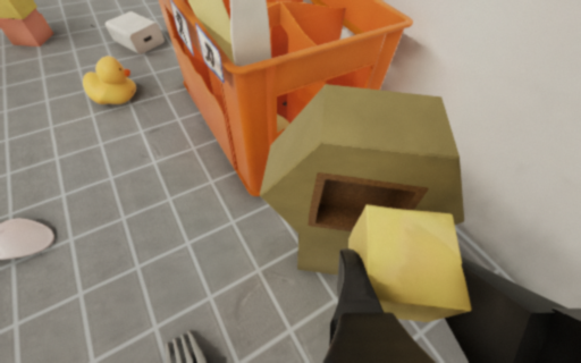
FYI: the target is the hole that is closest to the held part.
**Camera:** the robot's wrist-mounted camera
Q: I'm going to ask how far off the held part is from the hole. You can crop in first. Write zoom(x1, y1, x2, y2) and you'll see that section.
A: zoom(221, 3, 581, 363)
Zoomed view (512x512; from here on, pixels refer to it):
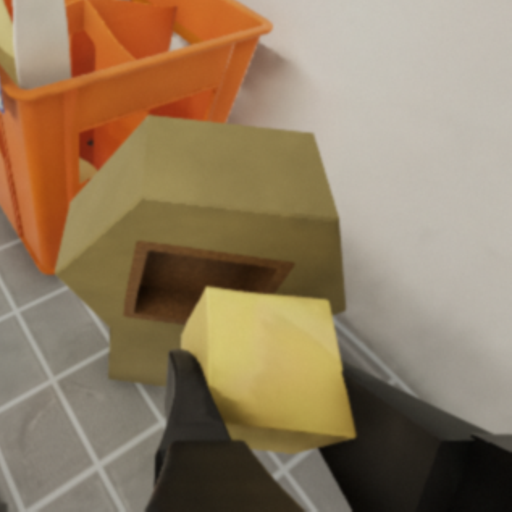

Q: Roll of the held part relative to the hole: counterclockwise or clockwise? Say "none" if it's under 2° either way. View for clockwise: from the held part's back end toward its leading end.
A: none
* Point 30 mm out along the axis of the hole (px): (200, 381)
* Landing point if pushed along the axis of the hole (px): (243, 290)

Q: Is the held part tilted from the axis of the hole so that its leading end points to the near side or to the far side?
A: Near side
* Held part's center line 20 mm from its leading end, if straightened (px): (253, 381)
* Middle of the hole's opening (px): (198, 293)
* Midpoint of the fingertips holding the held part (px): (244, 370)
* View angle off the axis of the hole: 59°

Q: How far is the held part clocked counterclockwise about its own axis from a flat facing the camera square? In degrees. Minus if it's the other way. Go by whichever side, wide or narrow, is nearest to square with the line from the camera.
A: -22
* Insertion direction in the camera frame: [0.12, -0.81, 0.58]
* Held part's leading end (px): (246, 317)

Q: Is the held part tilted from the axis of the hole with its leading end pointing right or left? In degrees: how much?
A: 0°
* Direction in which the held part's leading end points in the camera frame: [0.10, -0.84, 0.53]
